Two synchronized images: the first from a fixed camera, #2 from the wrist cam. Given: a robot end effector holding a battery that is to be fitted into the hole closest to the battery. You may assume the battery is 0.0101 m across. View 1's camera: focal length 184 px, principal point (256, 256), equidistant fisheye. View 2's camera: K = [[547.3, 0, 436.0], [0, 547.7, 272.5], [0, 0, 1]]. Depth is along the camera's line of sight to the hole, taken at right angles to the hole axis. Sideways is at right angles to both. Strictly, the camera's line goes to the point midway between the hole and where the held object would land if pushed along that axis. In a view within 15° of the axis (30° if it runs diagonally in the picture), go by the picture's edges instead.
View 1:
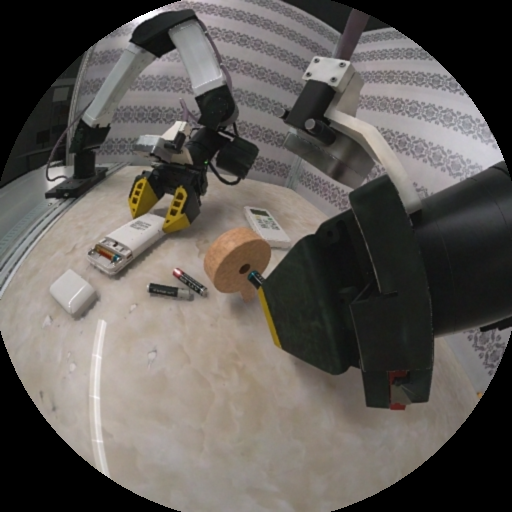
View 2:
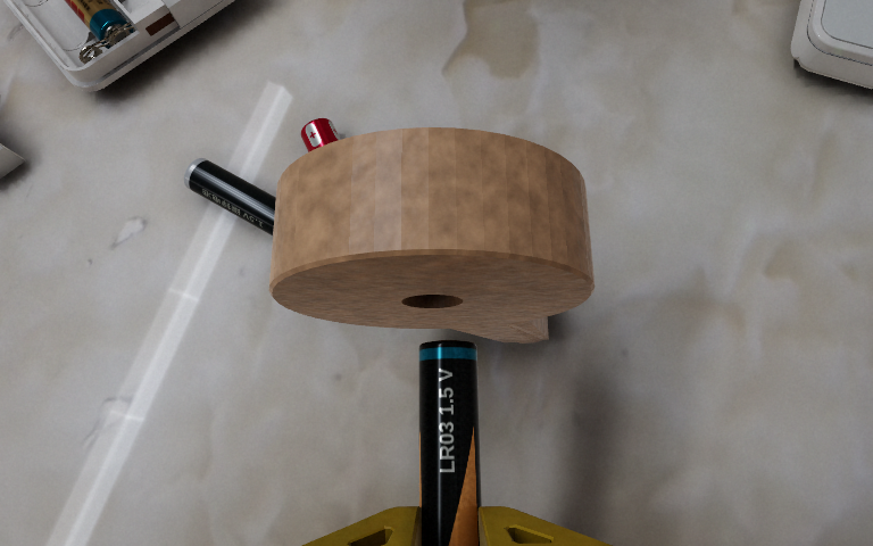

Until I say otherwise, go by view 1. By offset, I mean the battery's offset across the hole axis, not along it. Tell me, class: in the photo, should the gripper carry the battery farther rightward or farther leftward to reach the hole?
It should carry it farther leftward.
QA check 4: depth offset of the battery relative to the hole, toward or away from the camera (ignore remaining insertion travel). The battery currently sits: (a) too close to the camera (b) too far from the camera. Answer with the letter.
b
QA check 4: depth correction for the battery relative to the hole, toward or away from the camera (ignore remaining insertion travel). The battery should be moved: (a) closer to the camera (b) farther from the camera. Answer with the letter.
a
